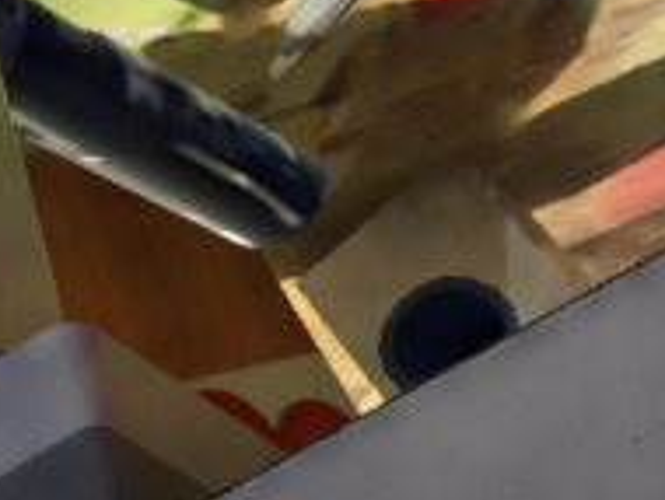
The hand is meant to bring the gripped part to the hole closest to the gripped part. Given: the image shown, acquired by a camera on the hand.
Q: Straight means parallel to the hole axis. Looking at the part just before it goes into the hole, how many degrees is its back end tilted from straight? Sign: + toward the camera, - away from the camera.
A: -7.4°

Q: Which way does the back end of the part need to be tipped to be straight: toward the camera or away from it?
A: The back end needs to be tipped toward the camera.

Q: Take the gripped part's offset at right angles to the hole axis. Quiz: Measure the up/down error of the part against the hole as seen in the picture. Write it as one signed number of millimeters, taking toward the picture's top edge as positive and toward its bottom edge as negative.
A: +6.0 mm

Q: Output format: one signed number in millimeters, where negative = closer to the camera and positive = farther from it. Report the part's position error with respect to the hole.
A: -2.5

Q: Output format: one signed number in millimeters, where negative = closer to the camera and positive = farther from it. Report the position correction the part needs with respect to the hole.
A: 2.5
